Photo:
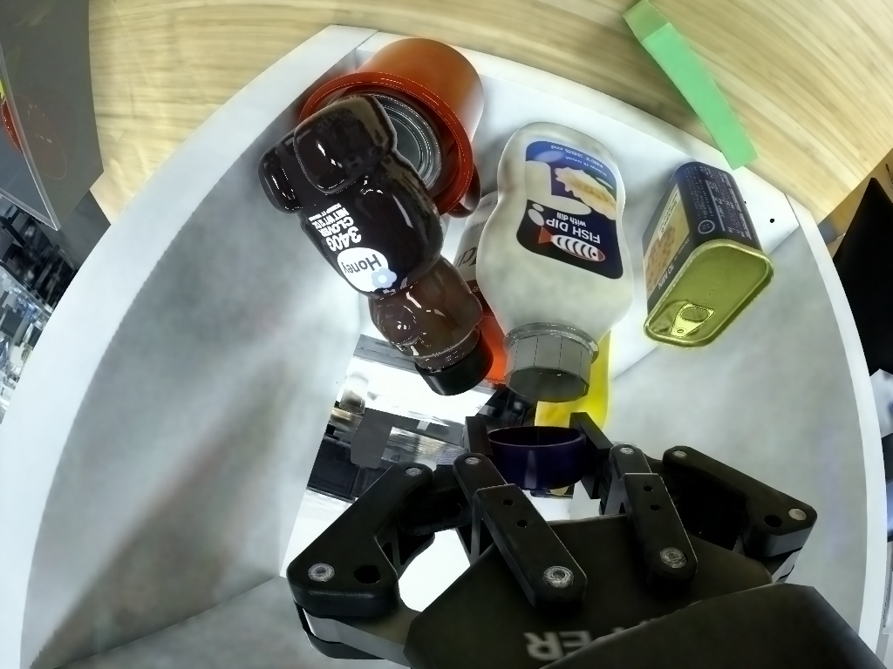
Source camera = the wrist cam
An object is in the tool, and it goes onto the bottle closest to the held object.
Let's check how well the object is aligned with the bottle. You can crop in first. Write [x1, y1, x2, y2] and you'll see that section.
[410, 310, 610, 510]
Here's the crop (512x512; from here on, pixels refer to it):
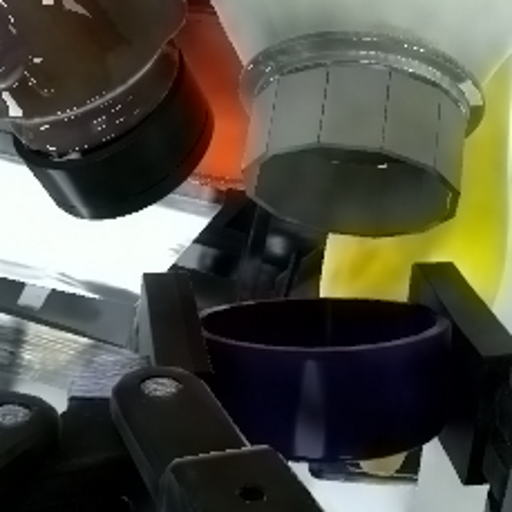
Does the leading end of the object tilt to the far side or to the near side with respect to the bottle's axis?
near side
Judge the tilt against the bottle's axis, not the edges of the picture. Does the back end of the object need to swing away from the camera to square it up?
No
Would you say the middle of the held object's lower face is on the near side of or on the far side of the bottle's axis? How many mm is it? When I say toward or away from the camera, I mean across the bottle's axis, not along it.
far side, 2.9 mm
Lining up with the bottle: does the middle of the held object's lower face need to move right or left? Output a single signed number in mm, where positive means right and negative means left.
2.0
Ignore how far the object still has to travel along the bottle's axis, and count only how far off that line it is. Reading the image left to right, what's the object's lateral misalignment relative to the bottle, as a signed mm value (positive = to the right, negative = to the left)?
-2.0 mm
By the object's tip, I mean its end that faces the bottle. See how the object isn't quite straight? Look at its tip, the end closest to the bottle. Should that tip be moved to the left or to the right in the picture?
Right
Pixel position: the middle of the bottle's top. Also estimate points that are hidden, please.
[349, 195]
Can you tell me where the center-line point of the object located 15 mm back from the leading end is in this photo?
[316, 411]
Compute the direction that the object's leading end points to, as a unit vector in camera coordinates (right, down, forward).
[-0.01, -1.00, 0.05]
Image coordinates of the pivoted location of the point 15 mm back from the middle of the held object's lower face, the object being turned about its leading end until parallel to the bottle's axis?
[301, 412]
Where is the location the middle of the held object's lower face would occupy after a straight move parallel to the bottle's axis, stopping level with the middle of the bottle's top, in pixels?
[336, 200]
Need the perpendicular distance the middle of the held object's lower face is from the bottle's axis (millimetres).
3.5 mm
